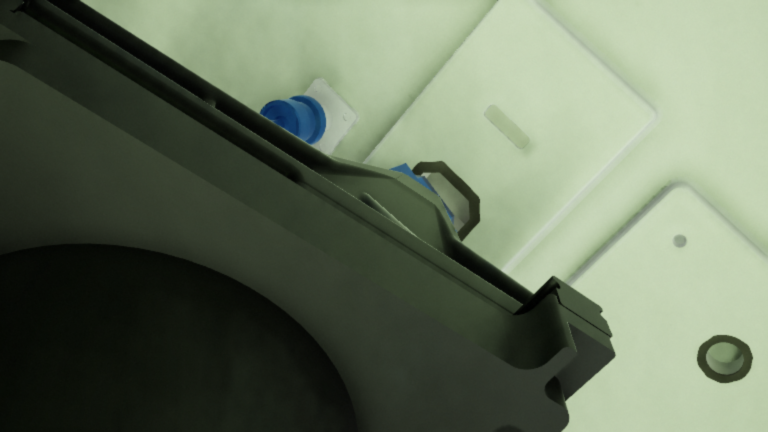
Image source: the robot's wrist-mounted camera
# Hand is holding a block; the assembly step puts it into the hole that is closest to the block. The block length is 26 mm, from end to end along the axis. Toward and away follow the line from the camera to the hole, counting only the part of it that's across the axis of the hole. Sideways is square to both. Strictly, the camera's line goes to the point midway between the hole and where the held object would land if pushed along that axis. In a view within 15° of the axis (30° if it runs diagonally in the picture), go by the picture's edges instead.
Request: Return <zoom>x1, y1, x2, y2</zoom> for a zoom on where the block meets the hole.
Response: <zoom>370, 120, 530, 280</zoom>
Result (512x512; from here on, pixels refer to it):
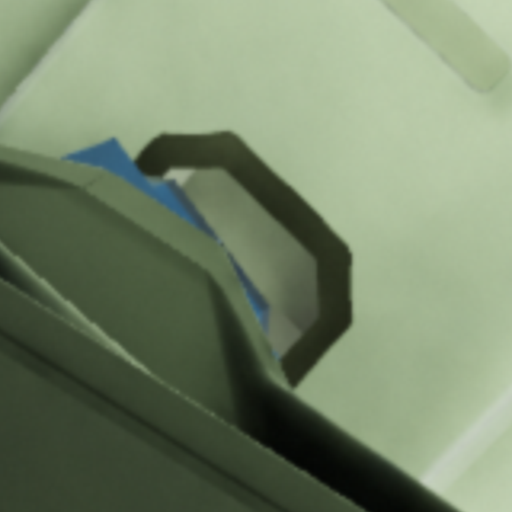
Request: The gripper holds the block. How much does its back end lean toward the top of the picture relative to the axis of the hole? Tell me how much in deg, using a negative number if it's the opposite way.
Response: 0
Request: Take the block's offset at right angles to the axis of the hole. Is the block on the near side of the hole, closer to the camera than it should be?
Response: Yes
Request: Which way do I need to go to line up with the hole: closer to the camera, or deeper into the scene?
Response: Deeper into the scene.
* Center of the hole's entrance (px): (233,254)
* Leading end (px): (186,272)
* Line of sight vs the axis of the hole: 21 deg
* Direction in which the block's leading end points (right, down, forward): [0.39, -0.18, 0.90]
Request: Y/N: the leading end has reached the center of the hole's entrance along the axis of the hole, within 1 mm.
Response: No
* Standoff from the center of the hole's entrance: 15.9 mm
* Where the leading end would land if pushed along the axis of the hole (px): (248,240)
